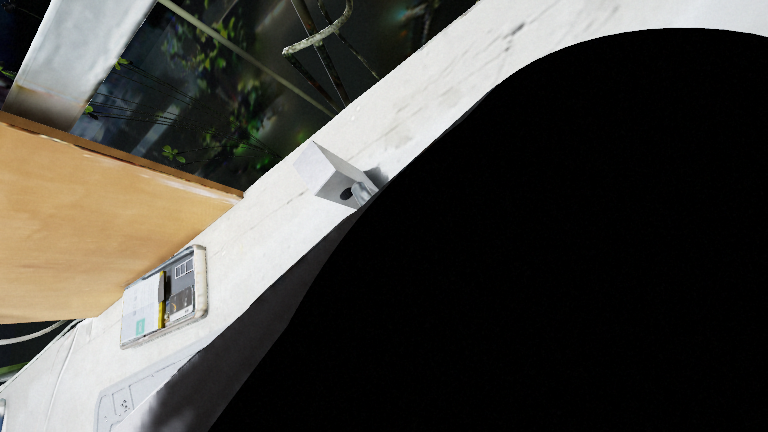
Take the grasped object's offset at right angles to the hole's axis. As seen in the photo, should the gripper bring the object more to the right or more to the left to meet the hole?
It should bring it more to the left.
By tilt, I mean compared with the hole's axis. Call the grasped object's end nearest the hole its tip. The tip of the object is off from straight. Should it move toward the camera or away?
toward
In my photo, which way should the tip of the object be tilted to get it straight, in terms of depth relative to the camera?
Toward the camera
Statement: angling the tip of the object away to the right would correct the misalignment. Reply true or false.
false
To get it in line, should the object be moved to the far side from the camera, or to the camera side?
To the far side from the camera, 7.7 mm.
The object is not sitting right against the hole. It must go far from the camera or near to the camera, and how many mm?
Far from the camera, by 7.7 mm.
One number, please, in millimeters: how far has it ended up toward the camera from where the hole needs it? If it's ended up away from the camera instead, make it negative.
+7.7 mm
